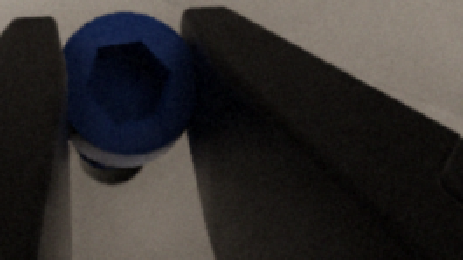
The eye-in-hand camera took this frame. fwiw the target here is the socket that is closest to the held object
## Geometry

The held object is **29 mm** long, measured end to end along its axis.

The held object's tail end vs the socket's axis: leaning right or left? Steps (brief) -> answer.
Lower end at (107, 131)
20 mm back along its center line: (120, 98)
If it were straight, that would be at (107, 71)
The difference has a component of 12.2 px right
At about 10.41 px/mm, that's 12.2 / 10.41 = 1.2 mm
Its tail end leans asin(1.2 / 20) = 3° that way, so its lower end points left
Answer: right
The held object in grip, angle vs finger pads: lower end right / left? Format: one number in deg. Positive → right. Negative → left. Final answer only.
1
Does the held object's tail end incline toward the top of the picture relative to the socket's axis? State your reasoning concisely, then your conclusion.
Lower end at (107, 131)
20 mm back along its center line: (120, 98)
If it were straight, that would be at (107, 71)
The difference has a component of 26.5 px toward the bottom of the picture
At about 9.96 px/mm, that's 26.5 / 9.96 = 2.7 mm
Its tail end leans asin(2.7 / 20) = 8° that way, so its lower end points toward the top of the picture
Answer: no
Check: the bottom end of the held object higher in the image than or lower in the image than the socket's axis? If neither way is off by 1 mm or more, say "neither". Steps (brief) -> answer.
Lower end at (107, 131), socket at (111, 149)
Gap along the axis ≈ 22.2 mm
Pushed straight in, it lands at (107, 182)
Its miss has a component of 32.7 px toward the bottom of the picture
Scale that way ≈ 7.67 px/mm
Offset = 32.7 / 7.67 = 4.3 mm
Answer: lower
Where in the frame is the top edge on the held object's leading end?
(106, 94)
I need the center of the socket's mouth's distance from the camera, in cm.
15.6 cm
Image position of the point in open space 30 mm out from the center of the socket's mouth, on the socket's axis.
(111, 72)
